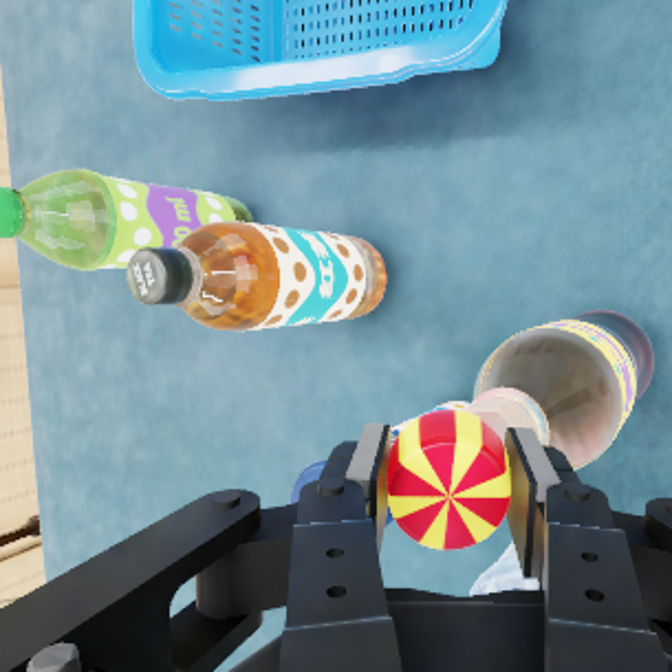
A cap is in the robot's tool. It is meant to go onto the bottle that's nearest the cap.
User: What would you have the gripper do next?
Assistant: Swing the cap's rear end 25 degrees to the left and 6 degrees toward the top of the picture, pivoting on its leading end. Shift the cap 2.3 mm toward the bottom of the picture. Then guide it straight on.
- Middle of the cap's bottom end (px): [448, 465]
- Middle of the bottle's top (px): [485, 446]
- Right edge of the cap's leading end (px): [507, 462]
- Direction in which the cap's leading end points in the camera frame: [-0.03, -0.21, 0.98]
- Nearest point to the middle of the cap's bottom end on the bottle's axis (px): [447, 473]
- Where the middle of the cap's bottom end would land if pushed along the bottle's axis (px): [485, 438]
